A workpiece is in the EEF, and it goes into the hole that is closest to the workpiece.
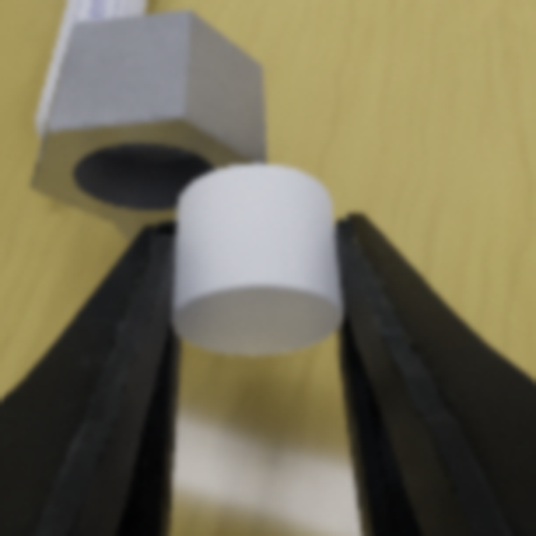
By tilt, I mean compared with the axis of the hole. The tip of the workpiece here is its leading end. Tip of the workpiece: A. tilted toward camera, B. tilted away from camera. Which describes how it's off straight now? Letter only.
B
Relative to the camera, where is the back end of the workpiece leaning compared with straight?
Toward the camera
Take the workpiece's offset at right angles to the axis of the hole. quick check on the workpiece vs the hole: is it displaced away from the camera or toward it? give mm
toward the camera, 10.2 mm
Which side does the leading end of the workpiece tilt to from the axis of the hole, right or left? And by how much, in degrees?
Right, 1°
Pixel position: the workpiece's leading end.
x=254, y=207
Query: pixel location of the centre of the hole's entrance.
x=146, y=179
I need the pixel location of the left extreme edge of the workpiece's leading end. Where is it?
x=177, y=205
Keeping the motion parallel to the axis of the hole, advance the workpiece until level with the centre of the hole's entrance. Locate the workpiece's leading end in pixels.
x=253, y=154
